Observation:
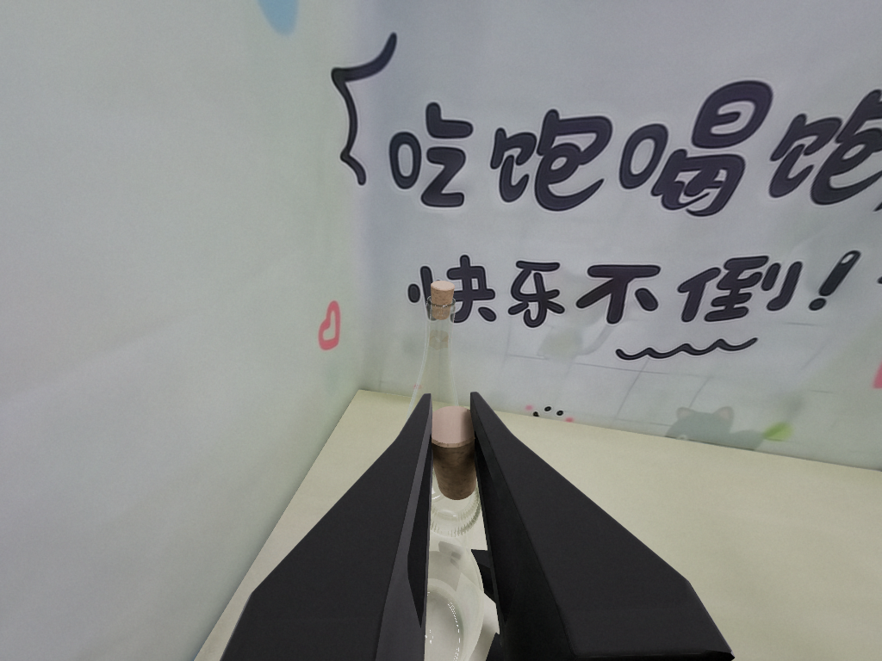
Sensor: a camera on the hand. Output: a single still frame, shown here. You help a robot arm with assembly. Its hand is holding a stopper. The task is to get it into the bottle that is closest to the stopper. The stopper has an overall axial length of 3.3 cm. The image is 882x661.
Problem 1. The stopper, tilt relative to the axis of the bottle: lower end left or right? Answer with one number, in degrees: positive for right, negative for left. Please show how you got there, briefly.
Lower end at [457, 483]
30 mm back along its center line: [452, 429]
If it were straight, that would be at [464, 439]
The difference has a component of 13.3 px left
At about 2.58 px/mm, that's 13.3 / 2.58 = 5.2 mm
Its tail end leans asin(5.2 / 30) = 10° that way, so its lower end points right
Answer: 10
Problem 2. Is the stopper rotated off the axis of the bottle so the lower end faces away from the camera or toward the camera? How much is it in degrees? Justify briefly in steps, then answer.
Lower end at [457, 483]
30 mm back along its center line: [452, 429]
If it were straight, that would be at [464, 439]
The difference has a component of 8.3 px away from the camera
At about 2.16 px/mm, that's 8.3 / 2.16 = 3.8 mm
Its tail end leans asin(3.8 / 30) = 7° that way, so its lower end points toward the camera
Answer: 7° toward
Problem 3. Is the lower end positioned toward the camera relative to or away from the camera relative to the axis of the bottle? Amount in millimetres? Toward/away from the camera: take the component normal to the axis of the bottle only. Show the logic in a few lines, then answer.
Lower end at [457, 483], bottle at [451, 486]
Gap along the axis ≈ 12.7 mm
Pushed straight in, it lands at [454, 498]
Its miss has a component of 10.5 px toward the camera
Scale that way ≈ 2.16 px/mm
Offset = 10.5 / 2.16 = 4.9 mm
Answer: 4.9 mm toward
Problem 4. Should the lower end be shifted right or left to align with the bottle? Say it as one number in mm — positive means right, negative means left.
-2.5
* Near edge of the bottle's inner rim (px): [447, 511]
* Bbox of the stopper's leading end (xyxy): [438, 466, 476, 501]
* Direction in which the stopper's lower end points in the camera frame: [0.09, 0.92, 0.38]
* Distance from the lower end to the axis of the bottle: 5.4 mm
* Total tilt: 12°
